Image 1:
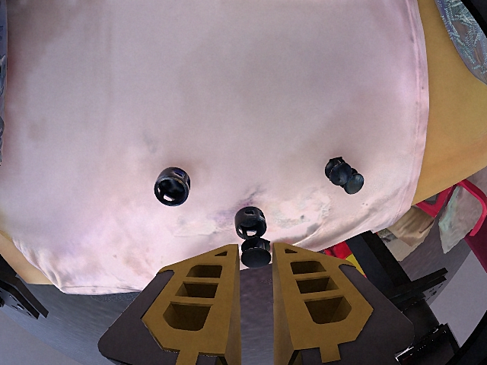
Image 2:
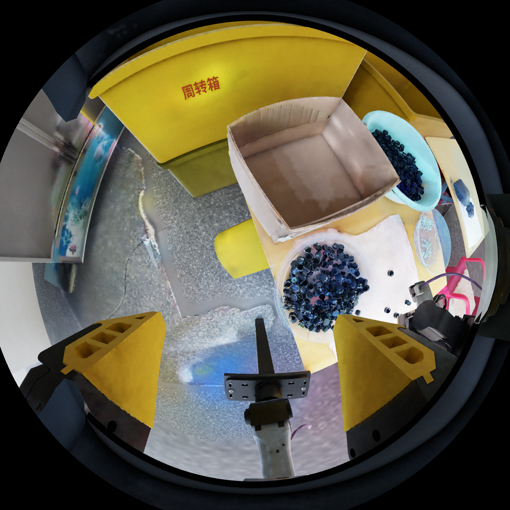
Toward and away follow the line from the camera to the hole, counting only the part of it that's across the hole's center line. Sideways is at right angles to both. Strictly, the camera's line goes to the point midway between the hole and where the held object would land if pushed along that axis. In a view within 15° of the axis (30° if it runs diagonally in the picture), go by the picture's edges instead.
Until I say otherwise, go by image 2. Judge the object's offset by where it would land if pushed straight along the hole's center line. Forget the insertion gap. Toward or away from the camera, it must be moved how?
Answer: Away from the camera
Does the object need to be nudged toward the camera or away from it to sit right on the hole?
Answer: Away from it
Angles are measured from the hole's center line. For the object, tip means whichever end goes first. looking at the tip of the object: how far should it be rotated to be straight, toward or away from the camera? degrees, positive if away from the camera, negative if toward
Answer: -7°
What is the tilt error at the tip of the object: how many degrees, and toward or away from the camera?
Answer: 7° away from the camera
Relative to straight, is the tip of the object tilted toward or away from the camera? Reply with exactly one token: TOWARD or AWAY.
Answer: AWAY
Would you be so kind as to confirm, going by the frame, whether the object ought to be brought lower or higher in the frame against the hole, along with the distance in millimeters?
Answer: Lower, 2.7 mm
